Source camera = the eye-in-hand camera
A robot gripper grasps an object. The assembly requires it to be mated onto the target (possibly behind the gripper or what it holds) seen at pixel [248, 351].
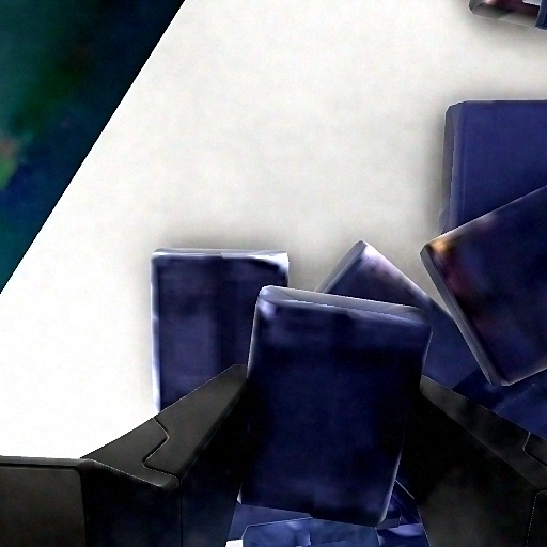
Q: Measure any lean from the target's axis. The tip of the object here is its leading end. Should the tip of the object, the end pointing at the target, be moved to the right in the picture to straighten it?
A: No
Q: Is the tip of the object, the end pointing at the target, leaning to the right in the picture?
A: Yes
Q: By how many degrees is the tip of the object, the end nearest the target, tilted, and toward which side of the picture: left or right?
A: 7° to the right
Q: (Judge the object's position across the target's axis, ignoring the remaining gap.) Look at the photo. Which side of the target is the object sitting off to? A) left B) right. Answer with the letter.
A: B
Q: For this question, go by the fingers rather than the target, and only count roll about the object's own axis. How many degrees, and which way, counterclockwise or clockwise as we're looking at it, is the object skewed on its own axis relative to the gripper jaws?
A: 6 degrees clockwise
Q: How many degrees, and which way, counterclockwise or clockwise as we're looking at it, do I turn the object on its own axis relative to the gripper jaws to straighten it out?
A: 6 degrees counterclockwise
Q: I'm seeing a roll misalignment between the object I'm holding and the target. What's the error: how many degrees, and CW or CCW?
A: 6° CW
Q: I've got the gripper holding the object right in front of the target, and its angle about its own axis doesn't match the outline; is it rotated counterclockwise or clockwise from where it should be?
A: It's rotated 6° clockwise from where it should be.
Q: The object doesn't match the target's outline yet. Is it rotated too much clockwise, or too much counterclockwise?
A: It's rotated too much clockwise.
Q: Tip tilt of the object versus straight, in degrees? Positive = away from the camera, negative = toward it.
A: -3°
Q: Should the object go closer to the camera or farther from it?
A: Closer
